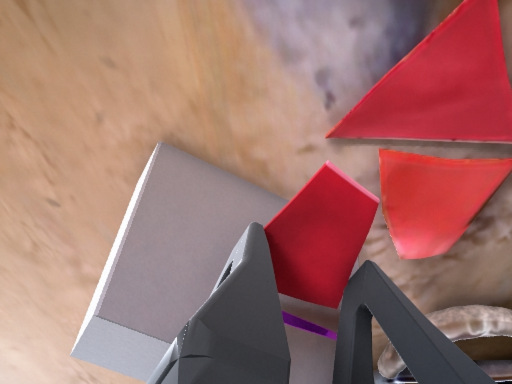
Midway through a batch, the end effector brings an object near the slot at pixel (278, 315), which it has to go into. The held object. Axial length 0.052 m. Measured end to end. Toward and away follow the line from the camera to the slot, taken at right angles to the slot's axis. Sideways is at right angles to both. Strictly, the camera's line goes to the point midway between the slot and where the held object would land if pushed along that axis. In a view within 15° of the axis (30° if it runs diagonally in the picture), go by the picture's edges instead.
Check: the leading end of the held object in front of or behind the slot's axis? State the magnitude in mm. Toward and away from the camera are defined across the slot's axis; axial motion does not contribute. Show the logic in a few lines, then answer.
Leading end at (280, 292), slot at (278, 315)
Gap along the axis ≈ 14.6 mm
Pushed straight in, it lands at (259, 314)
Its miss has a component of 13.0 px toward the viewer
Scale that way ≈ 2.04 px/mm
Offset = 13.0 / 2.04 = 6.4 mm
=> In front, 6.4 mm
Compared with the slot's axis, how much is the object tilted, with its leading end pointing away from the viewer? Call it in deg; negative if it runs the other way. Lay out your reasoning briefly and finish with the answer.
If it were straight, the object would be seen about 47° from end-on
It's seen about 50° from end-on
Its tail end leans 50 - 47 = 3° away from the viewer, so its leading end points toward the viewer
=> -3
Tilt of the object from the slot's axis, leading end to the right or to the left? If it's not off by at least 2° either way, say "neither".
Right
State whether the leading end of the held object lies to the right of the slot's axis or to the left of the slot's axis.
Left
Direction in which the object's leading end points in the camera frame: [-0.39, 0.75, 0.53]
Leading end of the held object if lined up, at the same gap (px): (299, 293)
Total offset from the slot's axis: 8.0 mm
